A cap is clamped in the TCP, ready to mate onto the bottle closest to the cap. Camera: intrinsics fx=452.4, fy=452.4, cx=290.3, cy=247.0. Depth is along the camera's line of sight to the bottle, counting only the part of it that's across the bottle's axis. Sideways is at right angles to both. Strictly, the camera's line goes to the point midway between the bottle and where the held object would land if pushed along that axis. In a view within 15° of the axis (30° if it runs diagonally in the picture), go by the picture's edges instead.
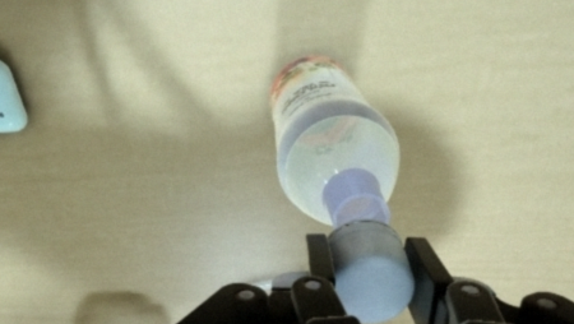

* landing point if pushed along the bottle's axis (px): [349, 222]
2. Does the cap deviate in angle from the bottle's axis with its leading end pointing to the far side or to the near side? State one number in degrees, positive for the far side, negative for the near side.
4
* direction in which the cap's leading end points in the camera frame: [0.00, -0.50, 0.87]
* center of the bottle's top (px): [361, 219]
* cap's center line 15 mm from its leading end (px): [366, 276]
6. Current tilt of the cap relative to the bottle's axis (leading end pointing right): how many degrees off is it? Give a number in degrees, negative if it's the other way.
3
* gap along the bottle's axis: 25.2 mm
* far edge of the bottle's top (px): [370, 242]
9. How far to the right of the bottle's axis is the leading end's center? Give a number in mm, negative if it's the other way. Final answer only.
-5.2
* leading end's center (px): [361, 254]
